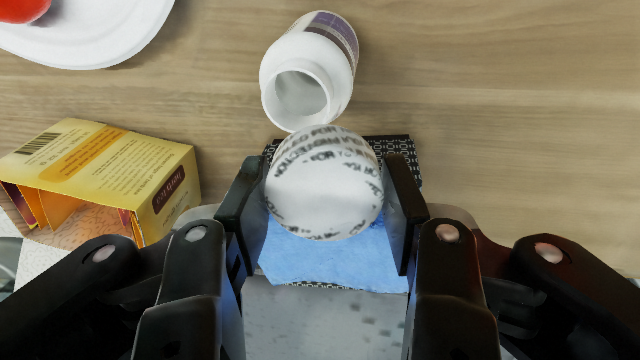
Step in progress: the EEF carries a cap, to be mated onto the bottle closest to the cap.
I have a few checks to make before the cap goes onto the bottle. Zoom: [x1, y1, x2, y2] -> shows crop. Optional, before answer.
[240, 0, 490, 250]
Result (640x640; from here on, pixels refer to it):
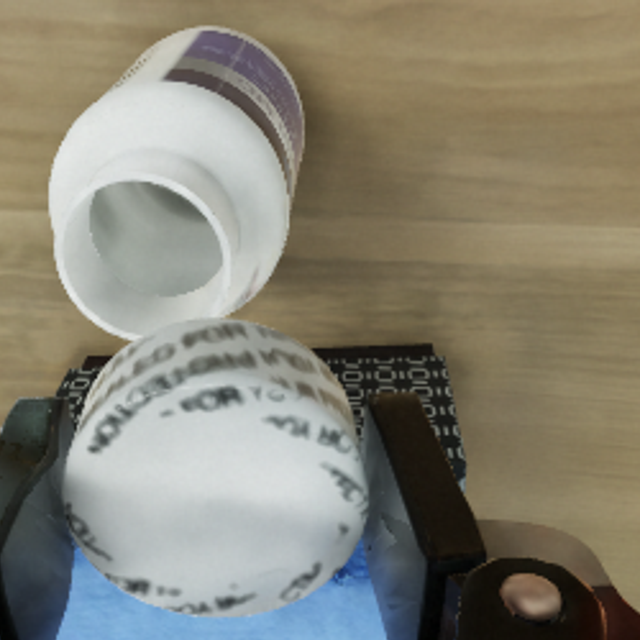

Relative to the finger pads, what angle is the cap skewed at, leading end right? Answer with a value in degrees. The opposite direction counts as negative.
0

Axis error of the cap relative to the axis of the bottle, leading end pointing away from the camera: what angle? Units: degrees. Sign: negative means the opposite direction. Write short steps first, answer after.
Leading end at [219, 435]
10 mm back along its center line: [218, 479]
If it were straight, that would be at [208, 480]
The difference has a component of 3.7 px toward the camera
At about 5.86 px/mm, that's 3.7 / 5.86 = 0.6 mm
Its tail end leans asin(0.6 / 10) = 3° that way, so its leading end points away from the camera
Final answer: 3

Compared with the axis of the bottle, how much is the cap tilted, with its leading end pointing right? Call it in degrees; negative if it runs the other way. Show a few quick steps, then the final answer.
Leading end at [219, 435]
10 mm back along its center line: [218, 479]
If it were straight, that would be at [208, 480]
The difference has a component of 9.2 px right
At about 7.57 px/mm, that's 9.2 / 7.57 = 1.2 mm
Its tail end leans asin(1.2 / 10) = 7° that way, so its leading end points left
Final answer: -7

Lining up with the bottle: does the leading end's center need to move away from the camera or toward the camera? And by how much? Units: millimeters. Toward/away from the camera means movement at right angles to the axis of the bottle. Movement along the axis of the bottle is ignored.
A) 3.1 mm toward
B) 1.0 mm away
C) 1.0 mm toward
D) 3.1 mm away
A

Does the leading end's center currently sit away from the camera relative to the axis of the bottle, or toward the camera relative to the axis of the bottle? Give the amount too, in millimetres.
away, 3.1 mm
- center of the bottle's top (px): [142, 263]
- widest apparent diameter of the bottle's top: 185 px
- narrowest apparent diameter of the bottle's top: 162 px
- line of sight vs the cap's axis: 35 degrees
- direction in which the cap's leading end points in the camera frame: [0.02, -0.60, 0.80]
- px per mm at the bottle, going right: 6.0
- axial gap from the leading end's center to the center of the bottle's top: 33.5 mm
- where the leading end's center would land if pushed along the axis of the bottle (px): [247, 323]
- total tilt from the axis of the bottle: 8 degrees
